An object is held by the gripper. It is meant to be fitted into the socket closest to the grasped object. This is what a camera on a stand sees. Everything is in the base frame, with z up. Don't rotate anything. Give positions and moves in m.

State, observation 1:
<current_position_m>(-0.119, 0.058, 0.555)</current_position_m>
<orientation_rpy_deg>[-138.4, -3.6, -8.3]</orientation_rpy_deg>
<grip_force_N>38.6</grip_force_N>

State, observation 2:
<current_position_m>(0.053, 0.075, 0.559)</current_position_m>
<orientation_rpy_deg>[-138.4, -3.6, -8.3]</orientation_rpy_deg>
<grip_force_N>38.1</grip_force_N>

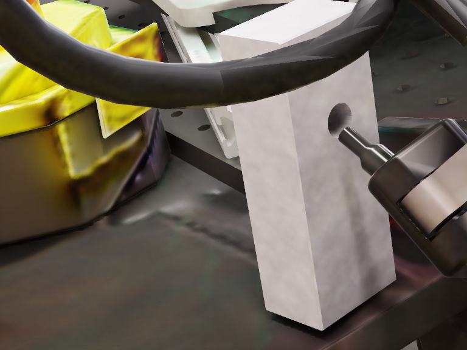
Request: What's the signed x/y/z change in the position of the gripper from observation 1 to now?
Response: (0.172, 0.017, 0.004)
